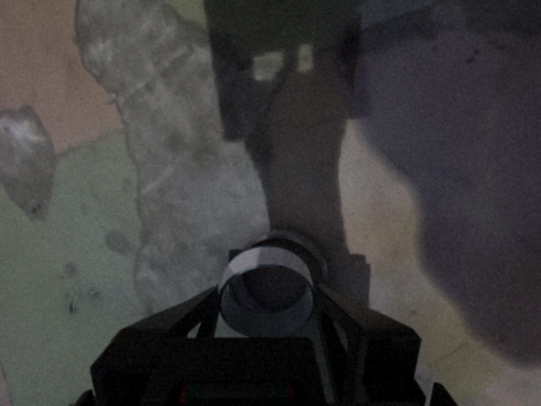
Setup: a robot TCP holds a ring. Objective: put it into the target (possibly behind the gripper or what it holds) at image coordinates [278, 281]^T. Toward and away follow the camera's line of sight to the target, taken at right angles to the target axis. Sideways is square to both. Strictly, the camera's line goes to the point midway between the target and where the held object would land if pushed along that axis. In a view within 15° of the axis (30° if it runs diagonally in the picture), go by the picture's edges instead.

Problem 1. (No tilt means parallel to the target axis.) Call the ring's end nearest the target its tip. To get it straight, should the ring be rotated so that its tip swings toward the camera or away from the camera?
Away from the camera
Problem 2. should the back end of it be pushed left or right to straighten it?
left
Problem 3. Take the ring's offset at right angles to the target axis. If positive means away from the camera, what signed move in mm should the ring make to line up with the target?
+3.7 mm
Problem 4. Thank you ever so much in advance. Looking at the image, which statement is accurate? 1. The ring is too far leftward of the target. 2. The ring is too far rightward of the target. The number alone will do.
1
